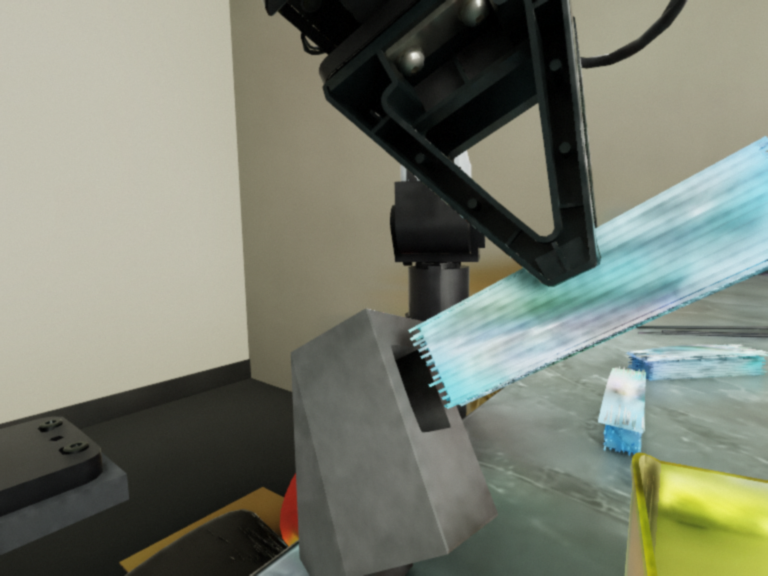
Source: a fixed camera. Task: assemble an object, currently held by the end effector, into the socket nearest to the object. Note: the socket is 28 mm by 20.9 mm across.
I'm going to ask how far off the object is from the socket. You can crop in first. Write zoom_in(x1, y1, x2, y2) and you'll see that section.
zoom_in(308, 116, 768, 576)
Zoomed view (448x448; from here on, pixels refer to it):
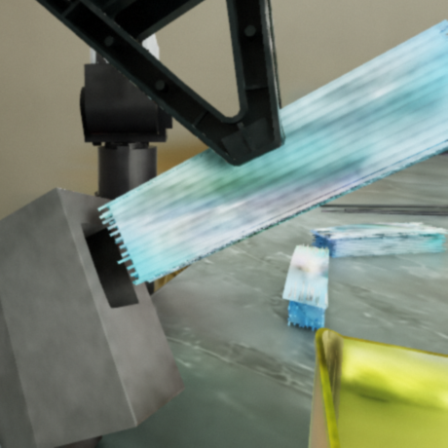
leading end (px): (122, 247)
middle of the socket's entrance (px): (110, 263)
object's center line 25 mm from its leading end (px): (193, 212)
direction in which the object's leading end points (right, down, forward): [-0.78, 0.48, 0.40]
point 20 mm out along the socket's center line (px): (163, 239)
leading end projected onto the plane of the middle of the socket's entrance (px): (104, 255)
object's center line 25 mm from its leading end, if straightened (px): (193, 214)
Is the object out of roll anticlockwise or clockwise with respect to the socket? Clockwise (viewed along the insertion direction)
anticlockwise
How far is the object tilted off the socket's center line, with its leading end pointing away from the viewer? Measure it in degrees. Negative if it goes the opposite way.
-1
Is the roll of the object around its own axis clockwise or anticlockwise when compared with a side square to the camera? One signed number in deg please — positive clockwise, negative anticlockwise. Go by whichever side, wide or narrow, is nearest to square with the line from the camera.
10
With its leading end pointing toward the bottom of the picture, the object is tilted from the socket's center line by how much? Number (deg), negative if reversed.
1
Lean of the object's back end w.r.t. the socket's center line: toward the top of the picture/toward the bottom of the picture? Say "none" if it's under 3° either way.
none
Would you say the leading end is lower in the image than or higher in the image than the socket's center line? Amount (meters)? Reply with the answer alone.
0.003 m higher
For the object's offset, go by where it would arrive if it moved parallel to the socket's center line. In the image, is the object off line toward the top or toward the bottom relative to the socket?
Toward the top
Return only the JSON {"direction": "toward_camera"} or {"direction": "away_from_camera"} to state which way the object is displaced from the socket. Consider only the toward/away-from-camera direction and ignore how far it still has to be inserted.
{"direction": "toward_camera"}
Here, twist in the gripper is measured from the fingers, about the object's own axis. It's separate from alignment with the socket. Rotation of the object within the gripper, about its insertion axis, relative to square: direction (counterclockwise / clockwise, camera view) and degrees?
clockwise, 8°
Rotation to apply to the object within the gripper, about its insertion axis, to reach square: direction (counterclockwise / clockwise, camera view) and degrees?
counterclockwise, 8°
